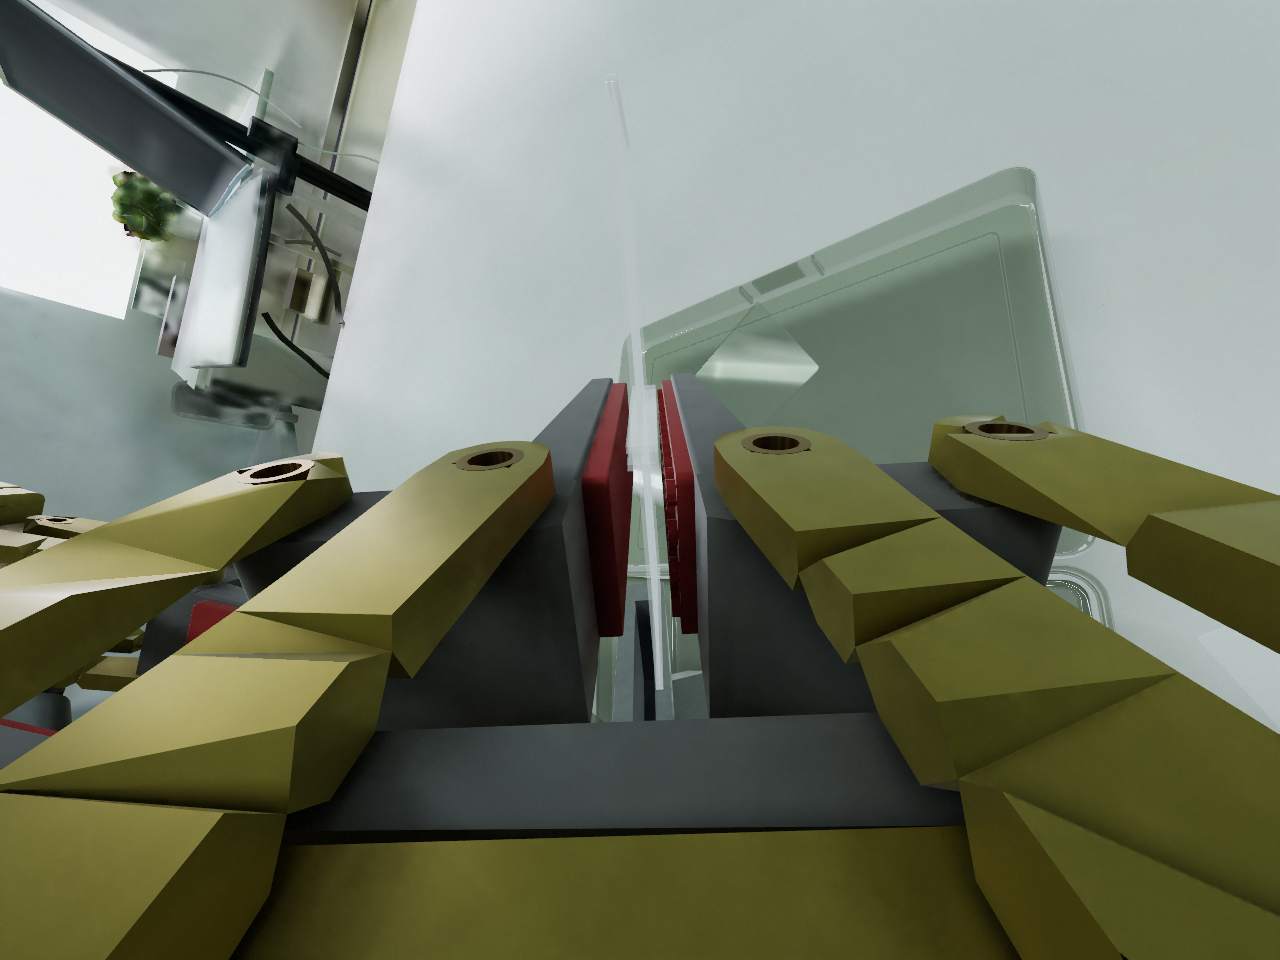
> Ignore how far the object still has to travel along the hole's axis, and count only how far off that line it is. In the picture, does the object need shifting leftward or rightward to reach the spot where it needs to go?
It needs shifting leftward.
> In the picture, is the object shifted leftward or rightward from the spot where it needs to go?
It's shifted rightward.
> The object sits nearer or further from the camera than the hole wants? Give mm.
Nearer, 11.7 mm.
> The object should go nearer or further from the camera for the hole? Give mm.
Further, 11.7 mm.
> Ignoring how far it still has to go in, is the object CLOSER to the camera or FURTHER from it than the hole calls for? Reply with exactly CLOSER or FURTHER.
CLOSER
